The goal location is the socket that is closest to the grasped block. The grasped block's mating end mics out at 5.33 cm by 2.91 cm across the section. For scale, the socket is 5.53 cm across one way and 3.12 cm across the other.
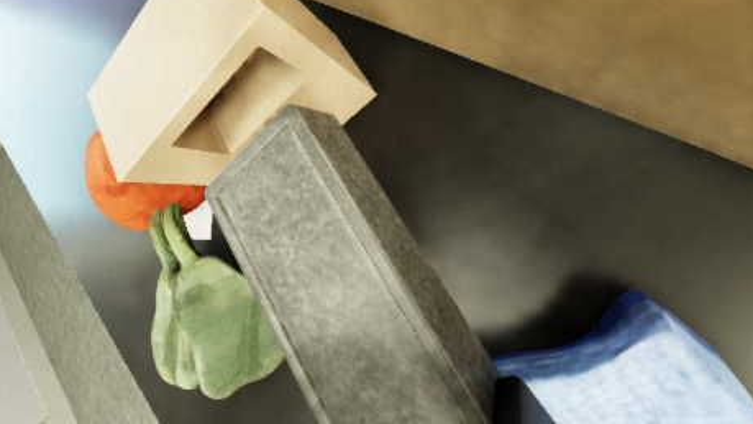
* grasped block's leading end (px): (268, 150)
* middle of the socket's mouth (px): (241, 110)
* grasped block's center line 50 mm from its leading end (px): (334, 265)
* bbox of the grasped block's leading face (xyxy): [201, 99, 333, 190]
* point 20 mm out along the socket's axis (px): (262, 148)
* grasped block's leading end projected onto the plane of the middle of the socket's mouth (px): (244, 106)
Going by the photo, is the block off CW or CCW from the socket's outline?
It's off 3° CCW.
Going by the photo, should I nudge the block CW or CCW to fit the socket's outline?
Nudge it 3° CW.
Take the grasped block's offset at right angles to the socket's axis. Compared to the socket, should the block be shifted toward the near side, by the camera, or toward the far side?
Toward the far side, 1.6 mm.
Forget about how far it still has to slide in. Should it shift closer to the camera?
No
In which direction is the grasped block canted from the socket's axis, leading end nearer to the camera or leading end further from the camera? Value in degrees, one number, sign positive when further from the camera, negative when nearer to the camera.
-4
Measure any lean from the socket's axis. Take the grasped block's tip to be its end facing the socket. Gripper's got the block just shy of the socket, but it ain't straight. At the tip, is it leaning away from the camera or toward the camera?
Toward
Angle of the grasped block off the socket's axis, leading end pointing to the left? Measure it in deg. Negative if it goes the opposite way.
2
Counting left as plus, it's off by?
-1.7 mm
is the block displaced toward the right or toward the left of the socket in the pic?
toward the right
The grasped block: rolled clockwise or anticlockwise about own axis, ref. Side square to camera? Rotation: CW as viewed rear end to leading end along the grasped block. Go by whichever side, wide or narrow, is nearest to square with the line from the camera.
anticlockwise
